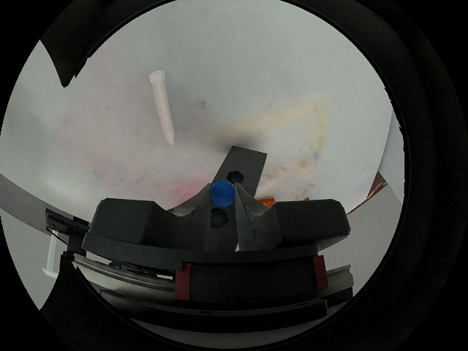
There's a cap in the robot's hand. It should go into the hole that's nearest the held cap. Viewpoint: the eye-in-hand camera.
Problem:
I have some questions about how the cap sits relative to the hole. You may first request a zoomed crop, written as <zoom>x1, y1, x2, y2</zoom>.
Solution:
<zoom>180, 160, 280, 260</zoom>
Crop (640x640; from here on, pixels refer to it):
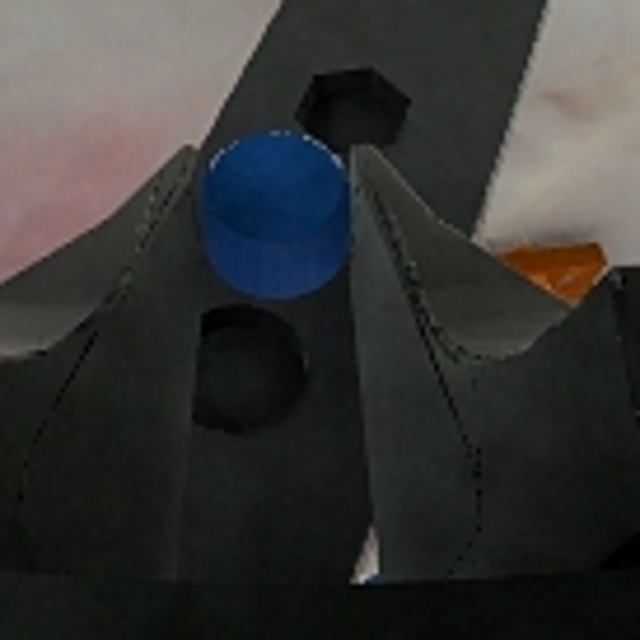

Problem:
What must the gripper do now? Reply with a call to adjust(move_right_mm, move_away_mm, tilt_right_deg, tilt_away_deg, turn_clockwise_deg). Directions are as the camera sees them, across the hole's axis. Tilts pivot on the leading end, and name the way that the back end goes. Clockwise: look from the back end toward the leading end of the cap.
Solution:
adjust(-9.2, -6.8, 0, 0, 0)

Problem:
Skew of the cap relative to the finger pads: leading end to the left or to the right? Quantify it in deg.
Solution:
Right, 1.1°

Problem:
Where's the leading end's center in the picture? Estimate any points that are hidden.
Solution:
(278, 235)

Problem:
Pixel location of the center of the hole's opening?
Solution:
(236, 366)

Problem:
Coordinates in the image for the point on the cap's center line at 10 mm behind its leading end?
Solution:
(275, 195)

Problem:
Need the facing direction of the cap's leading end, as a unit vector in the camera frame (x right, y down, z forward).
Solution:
[-0.01, 0.66, 0.75]

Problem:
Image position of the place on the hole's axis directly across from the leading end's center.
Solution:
(220, 282)

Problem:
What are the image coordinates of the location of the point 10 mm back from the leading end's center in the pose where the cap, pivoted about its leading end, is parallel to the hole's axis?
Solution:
(274, 195)

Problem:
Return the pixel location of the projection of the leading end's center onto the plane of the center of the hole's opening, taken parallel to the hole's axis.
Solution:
(286, 324)

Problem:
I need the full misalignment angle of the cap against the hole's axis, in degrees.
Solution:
0.2°

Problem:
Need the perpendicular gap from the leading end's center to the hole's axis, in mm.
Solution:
11.4 mm
